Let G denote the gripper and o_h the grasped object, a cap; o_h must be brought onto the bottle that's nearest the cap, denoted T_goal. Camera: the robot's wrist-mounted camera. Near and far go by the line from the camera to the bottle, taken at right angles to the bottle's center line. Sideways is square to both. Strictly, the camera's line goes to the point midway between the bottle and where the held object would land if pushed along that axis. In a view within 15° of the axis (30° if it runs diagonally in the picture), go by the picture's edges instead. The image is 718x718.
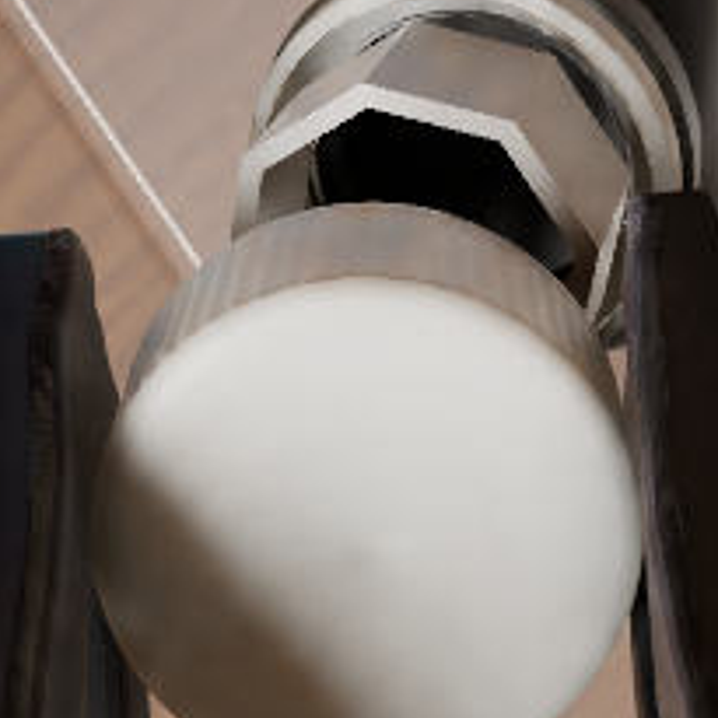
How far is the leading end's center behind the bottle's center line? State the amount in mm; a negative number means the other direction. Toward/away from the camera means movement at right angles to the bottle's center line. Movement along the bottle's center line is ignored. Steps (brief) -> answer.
Leading end at (373, 445), bottle at (407, 271)
Gap along the axis ≈ 9.3 mm
Pushed straight on, it lands at (412, 375)
Its miss has a component of 87.0 px away from the viewer
Scale that way ≈ 13.96 px/mm
Offset = 87.0 / 13.96 = 6.2 mm
Answer: 6.2

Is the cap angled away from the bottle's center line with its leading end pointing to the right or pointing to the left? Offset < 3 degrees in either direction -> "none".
left

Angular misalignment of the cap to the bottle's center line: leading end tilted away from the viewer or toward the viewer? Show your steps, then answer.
Leading end at (373, 445)
10 mm back along its center line: (371, 507)
If it were straight, that would be at (326, 533)
The difference has a component of 39.7 px toward the viewer
At about 15.1 px/mm, that's 39.7 / 15.1 = 2.6 mm
Its tail end leans asin(2.6 / 10) = 15° that way, so its leading end points away from the viewer
Answer: away

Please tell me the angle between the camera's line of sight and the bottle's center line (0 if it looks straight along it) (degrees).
28 degrees

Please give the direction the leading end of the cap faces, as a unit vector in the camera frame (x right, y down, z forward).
[-0.07, -0.29, 0.96]

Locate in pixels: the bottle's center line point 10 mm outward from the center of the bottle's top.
(364, 342)

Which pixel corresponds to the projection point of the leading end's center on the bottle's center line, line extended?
(367, 337)
